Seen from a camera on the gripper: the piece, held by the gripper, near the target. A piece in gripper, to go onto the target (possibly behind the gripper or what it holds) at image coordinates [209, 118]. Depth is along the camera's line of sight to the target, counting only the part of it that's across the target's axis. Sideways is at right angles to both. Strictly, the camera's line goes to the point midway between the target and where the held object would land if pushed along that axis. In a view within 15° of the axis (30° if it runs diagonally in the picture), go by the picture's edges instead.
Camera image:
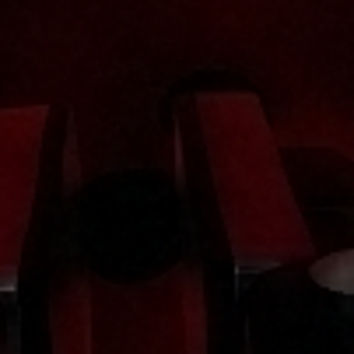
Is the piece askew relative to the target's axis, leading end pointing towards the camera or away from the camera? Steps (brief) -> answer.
If it were straight, the piece would be seen about 21° from end-on
It's seen about 10° from end-on
Its back end leans 21 - 10 = 11° towards the camera, so its leading end points away from the camera
Answer: away
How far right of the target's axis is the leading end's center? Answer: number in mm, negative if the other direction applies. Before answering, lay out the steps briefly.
Leading end at [135, 218], target at [209, 118]
Gap along the axis ≈ 34.4 mm
Pushed straight on, it lands at [187, 111]
Its miss has a component of 22.2 px left
Scale that way ≈ 9.53 px/mm
Offset = 22.2 / 9.53 = 2.3 mm
Answer: -2.3
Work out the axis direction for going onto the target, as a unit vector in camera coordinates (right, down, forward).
[0.14, -0.34, 0.93]
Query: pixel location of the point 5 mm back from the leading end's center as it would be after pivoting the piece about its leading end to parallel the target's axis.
[125, 238]
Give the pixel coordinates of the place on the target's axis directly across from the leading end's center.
[162, 227]
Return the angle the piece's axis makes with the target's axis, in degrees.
11
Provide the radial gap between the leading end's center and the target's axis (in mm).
2.3
